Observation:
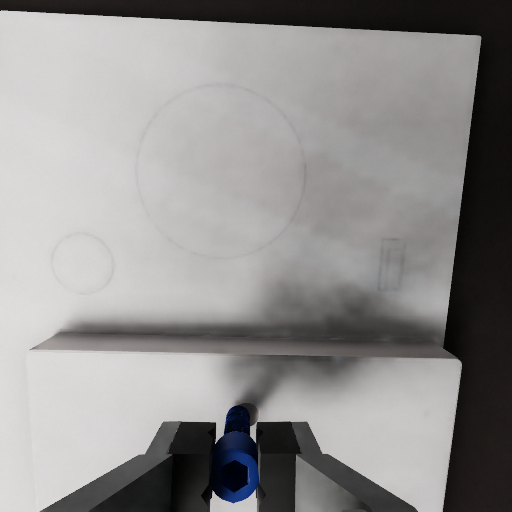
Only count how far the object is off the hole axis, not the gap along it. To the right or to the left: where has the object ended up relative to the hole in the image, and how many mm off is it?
To the left, 2.9 mm
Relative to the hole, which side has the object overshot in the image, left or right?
Left
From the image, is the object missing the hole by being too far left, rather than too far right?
Yes
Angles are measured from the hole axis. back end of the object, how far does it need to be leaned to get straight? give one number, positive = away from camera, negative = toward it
+10.9°
